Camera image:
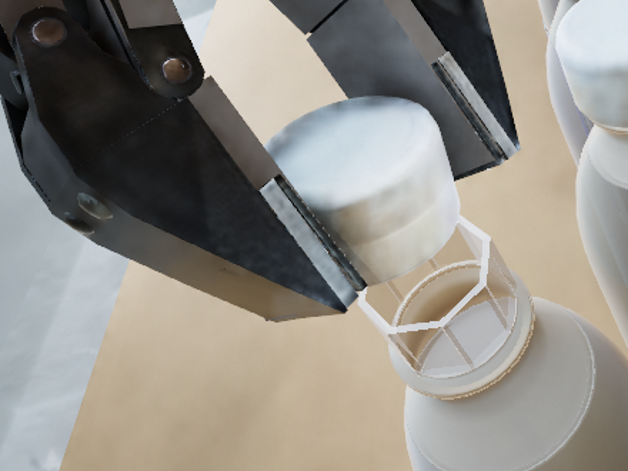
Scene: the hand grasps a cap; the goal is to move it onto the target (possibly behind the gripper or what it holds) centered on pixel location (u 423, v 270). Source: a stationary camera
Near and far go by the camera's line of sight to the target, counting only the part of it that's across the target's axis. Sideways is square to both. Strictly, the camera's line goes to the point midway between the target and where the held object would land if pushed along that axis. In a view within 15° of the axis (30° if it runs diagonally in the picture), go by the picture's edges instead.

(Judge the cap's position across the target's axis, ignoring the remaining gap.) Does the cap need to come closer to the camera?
Yes.
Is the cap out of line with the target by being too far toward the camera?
No
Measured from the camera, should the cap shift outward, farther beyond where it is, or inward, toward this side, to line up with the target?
Inward
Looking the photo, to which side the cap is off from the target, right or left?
Left
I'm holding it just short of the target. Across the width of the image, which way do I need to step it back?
To the right.
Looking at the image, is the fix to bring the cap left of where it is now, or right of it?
The fix is to bring it right.
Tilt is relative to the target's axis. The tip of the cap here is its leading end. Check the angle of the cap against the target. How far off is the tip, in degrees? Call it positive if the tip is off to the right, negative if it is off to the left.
-13°
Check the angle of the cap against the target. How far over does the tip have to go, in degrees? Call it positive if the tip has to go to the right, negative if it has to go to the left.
+13°
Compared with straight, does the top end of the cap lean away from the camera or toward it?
away
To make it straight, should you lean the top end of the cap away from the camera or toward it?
toward
